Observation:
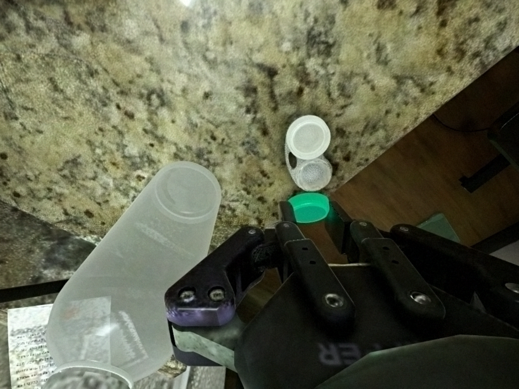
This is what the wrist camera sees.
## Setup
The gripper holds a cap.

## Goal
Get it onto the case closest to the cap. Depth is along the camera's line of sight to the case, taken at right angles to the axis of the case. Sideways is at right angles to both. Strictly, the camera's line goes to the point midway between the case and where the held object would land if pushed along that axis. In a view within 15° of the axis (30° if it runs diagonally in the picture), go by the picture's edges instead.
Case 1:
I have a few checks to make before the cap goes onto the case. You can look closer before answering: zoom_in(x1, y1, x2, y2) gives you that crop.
zoom_in(240, 130, 340, 230)
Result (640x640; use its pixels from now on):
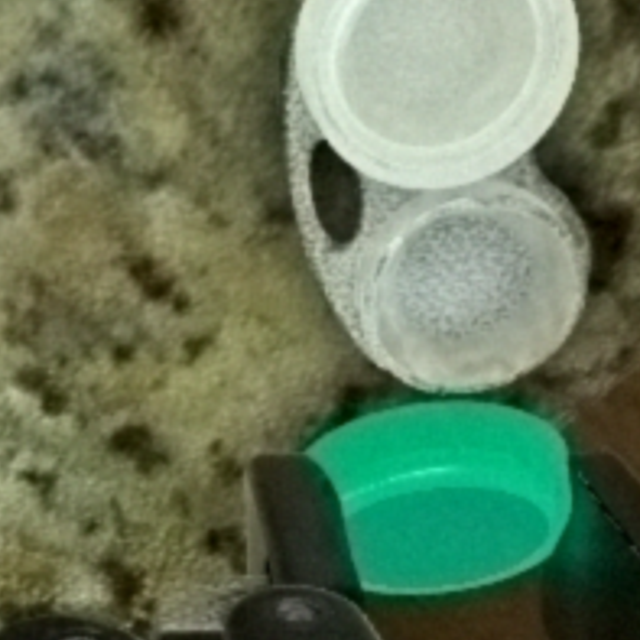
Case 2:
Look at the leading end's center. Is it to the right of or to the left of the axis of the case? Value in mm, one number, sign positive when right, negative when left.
-12.6
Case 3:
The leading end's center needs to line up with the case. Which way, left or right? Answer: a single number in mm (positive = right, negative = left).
12.6
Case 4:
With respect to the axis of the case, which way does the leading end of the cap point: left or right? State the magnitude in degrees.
10.6° right
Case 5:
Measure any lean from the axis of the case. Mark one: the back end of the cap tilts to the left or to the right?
left
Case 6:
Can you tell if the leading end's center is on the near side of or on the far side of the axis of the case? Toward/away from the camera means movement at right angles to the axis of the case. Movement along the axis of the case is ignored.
Far side
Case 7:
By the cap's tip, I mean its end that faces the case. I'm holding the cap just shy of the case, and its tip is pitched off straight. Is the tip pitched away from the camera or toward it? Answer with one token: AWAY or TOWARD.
TOWARD
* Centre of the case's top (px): (473, 300)
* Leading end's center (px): (426, 472)
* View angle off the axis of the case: 31.3°
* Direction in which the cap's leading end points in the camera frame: [-0.02, -0.85, 0.53]
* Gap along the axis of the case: 24.3 mm
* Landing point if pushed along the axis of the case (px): (389, 364)
